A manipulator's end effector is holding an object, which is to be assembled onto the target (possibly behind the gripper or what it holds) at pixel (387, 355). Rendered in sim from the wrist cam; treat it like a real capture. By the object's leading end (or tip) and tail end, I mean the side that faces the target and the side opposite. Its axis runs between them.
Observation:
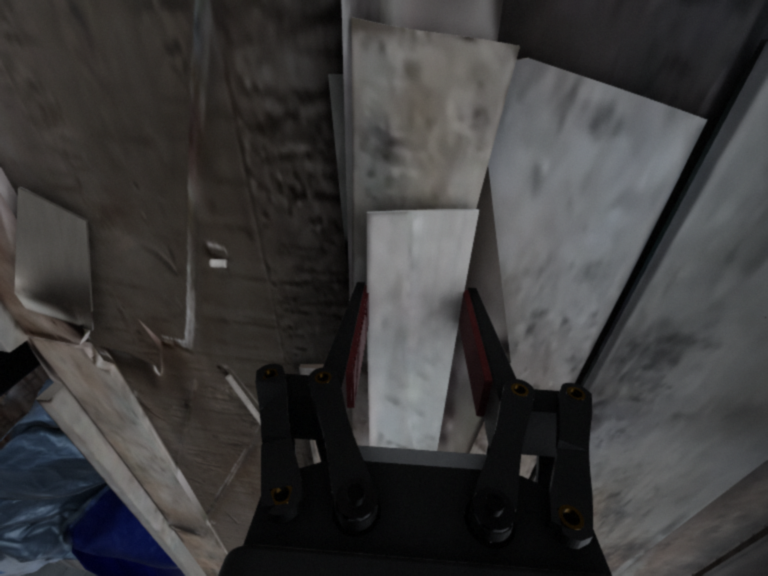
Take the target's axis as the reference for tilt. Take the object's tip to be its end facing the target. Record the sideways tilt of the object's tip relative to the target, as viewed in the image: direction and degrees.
Left, 11°

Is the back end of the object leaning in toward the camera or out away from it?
toward
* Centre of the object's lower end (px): [408, 380]
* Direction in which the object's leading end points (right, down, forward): [-0.05, -0.48, 0.87]
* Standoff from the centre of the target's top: 18.6 mm
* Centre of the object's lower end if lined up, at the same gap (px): [383, 376]
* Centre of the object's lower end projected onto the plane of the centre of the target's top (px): [411, 359]
